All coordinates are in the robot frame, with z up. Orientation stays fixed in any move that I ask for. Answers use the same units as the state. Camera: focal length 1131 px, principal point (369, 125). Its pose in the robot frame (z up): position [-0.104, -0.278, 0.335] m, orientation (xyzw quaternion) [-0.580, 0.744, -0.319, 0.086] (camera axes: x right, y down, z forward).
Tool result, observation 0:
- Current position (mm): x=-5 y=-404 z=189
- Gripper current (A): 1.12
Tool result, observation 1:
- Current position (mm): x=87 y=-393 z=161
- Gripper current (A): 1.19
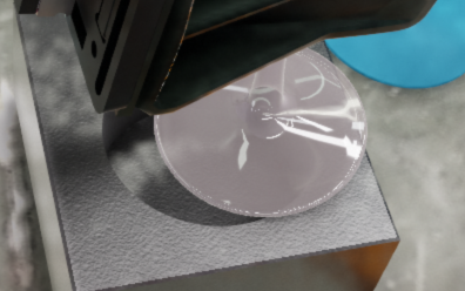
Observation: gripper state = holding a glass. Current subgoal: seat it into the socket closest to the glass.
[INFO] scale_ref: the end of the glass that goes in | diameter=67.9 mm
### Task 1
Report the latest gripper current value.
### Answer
1.19 A
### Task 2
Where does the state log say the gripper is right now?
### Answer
x=87 y=-393 z=161
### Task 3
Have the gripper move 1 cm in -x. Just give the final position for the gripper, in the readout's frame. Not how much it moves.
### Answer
x=77 y=-393 z=161
